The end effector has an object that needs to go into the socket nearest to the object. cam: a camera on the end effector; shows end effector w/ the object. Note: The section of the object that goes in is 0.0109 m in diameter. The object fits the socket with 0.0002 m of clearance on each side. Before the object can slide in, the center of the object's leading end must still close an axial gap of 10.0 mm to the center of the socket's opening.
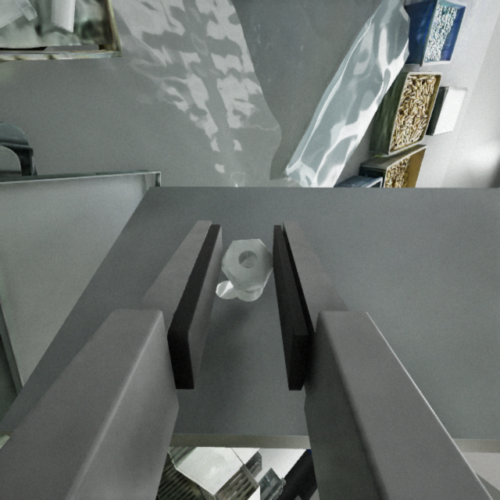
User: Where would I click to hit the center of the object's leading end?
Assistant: x=248, y=288
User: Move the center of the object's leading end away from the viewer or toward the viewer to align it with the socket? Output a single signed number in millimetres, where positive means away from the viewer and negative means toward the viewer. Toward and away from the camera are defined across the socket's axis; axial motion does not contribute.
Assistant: 9
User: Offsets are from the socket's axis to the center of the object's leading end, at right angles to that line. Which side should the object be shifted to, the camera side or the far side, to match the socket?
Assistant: The far side, 9 mm.
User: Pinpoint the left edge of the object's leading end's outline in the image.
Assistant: x=234, y=289
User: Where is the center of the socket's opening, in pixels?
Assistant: x=228, y=288
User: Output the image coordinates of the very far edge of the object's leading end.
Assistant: x=247, y=274
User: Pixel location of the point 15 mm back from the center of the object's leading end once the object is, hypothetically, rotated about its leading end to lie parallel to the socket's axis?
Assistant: x=248, y=259
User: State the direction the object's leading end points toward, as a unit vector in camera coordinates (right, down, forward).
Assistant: [0.00, 0.47, 0.88]
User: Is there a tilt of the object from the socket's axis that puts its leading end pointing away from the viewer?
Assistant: Yes
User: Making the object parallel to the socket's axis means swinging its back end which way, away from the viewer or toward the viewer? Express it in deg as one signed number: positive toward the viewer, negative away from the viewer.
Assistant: -21
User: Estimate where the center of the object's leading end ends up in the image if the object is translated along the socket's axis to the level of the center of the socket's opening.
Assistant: x=248, y=304
